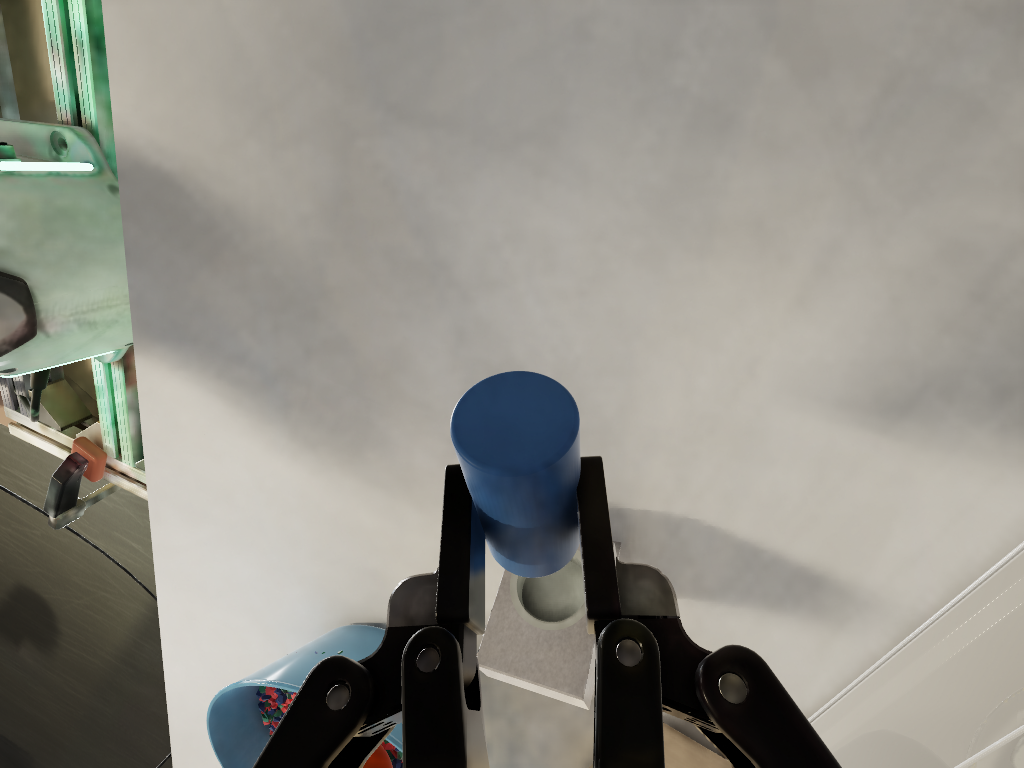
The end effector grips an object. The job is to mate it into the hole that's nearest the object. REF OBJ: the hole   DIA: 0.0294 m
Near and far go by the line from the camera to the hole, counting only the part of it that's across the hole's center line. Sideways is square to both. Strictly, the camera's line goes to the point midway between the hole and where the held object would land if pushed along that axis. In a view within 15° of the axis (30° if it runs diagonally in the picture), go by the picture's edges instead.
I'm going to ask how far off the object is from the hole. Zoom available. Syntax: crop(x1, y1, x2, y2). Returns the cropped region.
crop(320, 350, 710, 740)
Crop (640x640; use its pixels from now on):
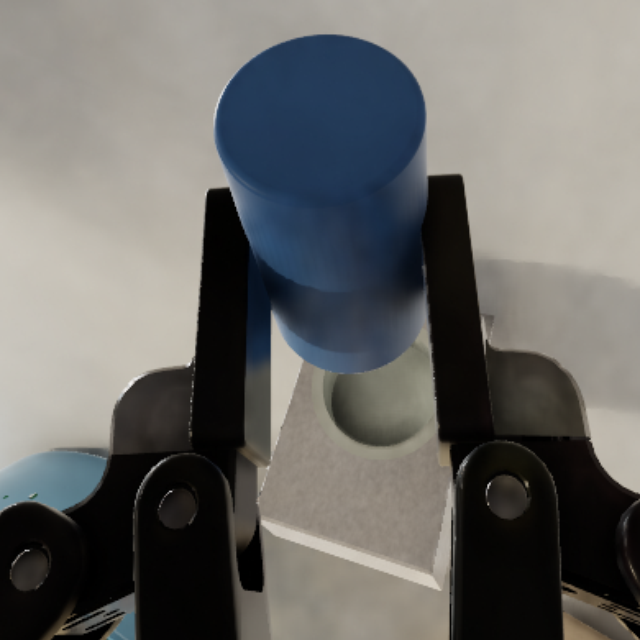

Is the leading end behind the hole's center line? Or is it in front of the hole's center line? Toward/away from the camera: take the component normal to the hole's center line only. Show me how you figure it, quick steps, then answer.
Leading end at (350, 298), hole at (380, 383)
Gap along the axis ≈ 63.5 mm
Pushed straight in, it lands at (400, 410)
Its miss has a component of 32.8 px toward the viewer
Scale that way ≈ 4.14 px/mm
Offset = 32.8 / 4.14 = 7.9 mm
=> in front

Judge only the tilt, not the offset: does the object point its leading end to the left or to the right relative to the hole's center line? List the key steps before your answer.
Leading end at (350, 298)
50 mm back along its center line: (323, 142)
If it were straight, that would be at (283, 146)
The difference has a component of 37.8 px to the right
At about 7.11 px/mm, that's 37.8 / 7.11 = 5.3 mm
Its back end leans asin(5.3 / 50) = 6° that way, so its leading end points to the left
=> left

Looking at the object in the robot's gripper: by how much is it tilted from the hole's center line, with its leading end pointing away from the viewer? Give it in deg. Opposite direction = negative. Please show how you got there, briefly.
If it were straight, the object would be seen about 27° from end-on
It's seen about 25° from end-on
Its back end leans 27 - 25 = 2° toward the viewer, so its leading end points away from the viewer
=> 2

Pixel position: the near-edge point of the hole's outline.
(406, 440)

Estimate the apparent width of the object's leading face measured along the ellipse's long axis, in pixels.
155 px

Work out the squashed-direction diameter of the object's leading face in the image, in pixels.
146 px

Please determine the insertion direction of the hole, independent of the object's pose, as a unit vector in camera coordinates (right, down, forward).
[0.22, 0.64, 0.73]

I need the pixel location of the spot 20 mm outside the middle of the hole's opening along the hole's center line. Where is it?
(366, 353)

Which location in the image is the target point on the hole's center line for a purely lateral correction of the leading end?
(326, 267)
